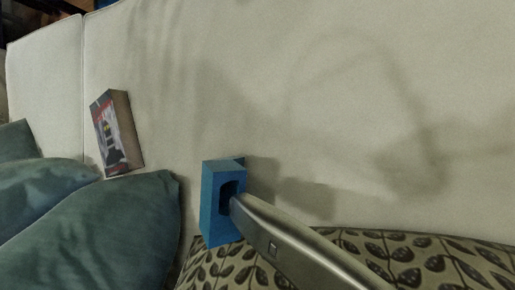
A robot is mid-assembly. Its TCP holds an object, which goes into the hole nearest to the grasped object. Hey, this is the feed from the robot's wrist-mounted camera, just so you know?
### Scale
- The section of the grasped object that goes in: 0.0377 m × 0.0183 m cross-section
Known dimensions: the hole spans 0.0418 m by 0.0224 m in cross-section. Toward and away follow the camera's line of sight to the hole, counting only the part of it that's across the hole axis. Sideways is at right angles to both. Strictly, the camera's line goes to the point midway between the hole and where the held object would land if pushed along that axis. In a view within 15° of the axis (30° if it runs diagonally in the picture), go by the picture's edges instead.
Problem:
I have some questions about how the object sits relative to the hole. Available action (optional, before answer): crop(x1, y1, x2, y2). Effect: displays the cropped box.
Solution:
crop(200, 130, 360, 290)
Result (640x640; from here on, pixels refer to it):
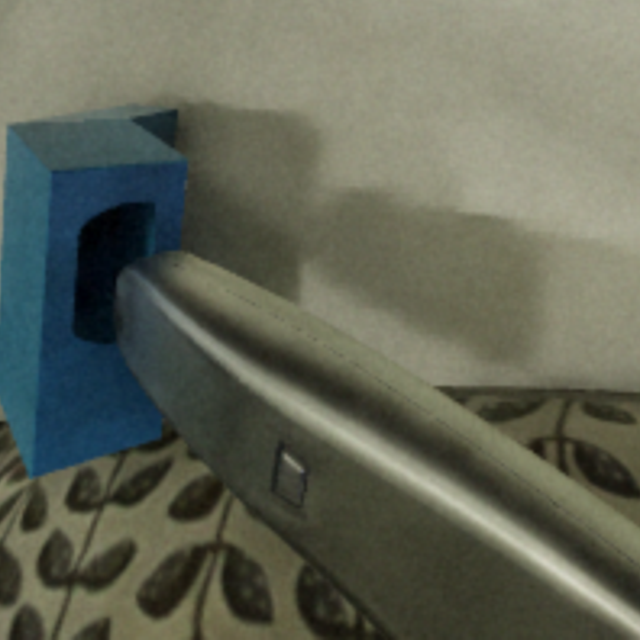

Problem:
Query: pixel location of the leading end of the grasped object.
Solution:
(128, 289)

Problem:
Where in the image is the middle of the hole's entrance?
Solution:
(114, 275)

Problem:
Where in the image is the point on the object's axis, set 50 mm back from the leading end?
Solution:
(253, 398)

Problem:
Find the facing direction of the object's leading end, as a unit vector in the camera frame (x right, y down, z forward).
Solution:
[-0.66, -0.26, 0.70]

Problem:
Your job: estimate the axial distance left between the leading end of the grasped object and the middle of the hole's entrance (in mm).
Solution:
2 mm

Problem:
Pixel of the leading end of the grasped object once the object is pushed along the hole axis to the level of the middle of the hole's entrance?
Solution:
(125, 285)

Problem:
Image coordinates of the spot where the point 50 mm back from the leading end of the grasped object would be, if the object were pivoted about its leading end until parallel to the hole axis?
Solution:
(220, 400)

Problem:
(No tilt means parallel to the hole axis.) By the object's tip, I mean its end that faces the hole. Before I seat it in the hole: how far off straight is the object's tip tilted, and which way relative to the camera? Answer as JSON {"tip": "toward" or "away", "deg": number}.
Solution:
{"tip": "toward", "deg": 10}

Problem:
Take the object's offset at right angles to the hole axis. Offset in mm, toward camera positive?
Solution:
-5 mm

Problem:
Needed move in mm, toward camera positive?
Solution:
5 mm

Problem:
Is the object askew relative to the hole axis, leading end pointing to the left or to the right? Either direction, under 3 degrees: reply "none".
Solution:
left

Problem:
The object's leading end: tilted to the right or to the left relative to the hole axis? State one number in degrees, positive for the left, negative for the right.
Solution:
7
